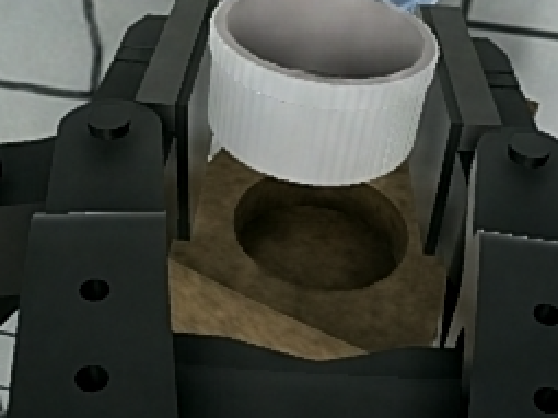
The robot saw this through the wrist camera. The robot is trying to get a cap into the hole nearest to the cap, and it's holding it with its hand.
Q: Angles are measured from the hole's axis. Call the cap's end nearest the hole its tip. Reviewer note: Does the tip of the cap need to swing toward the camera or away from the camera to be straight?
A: The tip needs to swing 4° away from the camera.
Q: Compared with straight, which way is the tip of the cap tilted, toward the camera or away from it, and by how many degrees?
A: Toward the camera, 4°
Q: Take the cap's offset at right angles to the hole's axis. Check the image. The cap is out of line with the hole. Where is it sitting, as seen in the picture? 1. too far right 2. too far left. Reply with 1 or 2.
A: 2
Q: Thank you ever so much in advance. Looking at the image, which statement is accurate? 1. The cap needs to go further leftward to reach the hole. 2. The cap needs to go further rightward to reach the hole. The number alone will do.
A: 2
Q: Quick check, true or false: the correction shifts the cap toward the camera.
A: False
